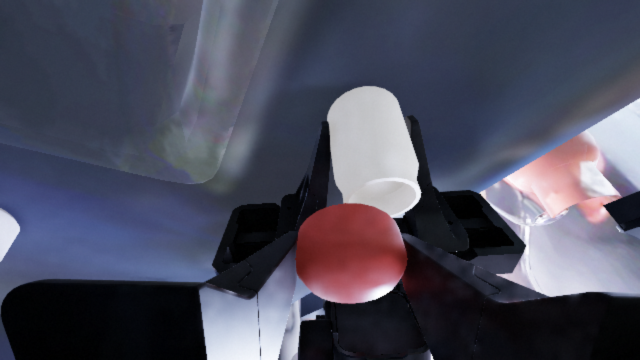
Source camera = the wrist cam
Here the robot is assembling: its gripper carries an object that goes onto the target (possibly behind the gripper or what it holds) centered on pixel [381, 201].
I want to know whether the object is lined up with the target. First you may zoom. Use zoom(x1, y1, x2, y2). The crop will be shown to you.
zoom(210, 100, 470, 360)
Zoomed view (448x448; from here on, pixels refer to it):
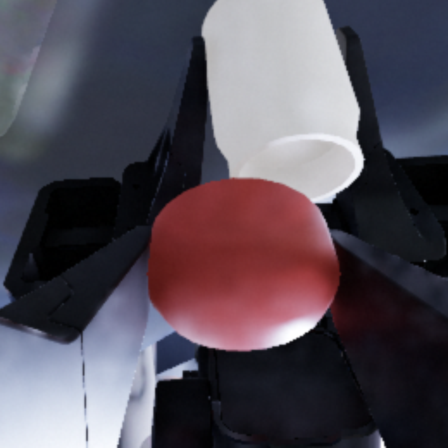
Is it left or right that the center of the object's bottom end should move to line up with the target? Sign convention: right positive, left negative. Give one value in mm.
16.9
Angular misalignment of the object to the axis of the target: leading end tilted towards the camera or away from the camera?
Away
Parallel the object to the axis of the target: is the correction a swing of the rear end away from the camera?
Yes
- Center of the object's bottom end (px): (237, 243)
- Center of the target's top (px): (296, 174)
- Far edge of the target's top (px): (297, 205)
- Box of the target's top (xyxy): [231, 134, 364, 206]
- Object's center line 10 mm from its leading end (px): (241, 279)
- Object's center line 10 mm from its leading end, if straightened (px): (242, 285)
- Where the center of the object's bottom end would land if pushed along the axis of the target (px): (230, 181)
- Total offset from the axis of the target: 17.0 mm
